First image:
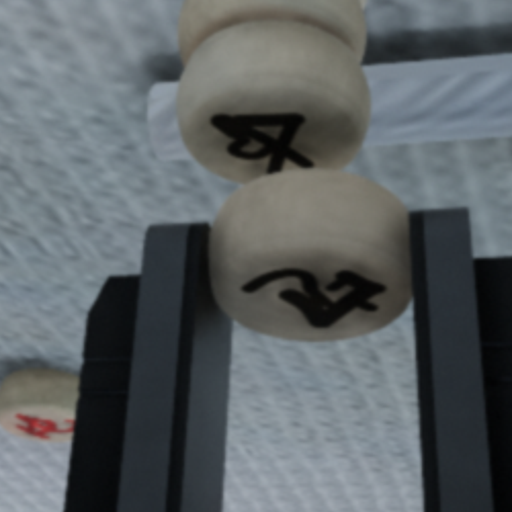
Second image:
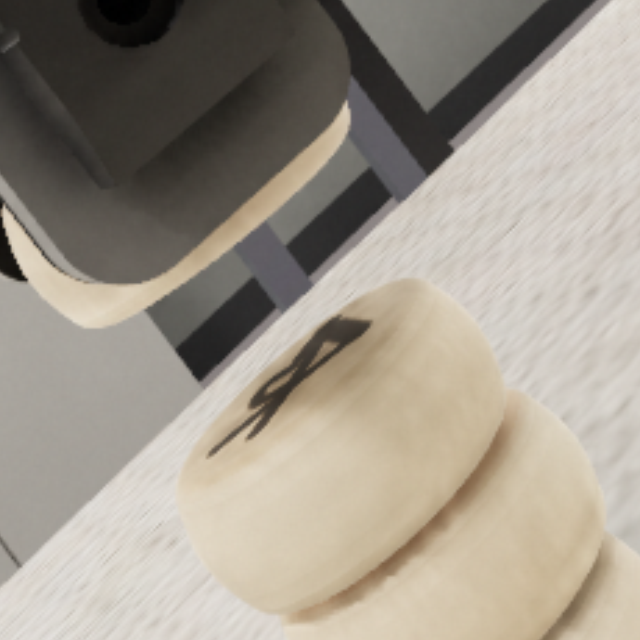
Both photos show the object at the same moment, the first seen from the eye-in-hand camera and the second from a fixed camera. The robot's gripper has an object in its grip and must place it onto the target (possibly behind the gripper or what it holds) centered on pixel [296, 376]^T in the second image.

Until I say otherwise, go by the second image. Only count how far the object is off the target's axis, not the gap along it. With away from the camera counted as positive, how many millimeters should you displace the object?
5.5 mm

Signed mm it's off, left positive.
-2.3 mm

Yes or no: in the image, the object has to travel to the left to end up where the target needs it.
Yes
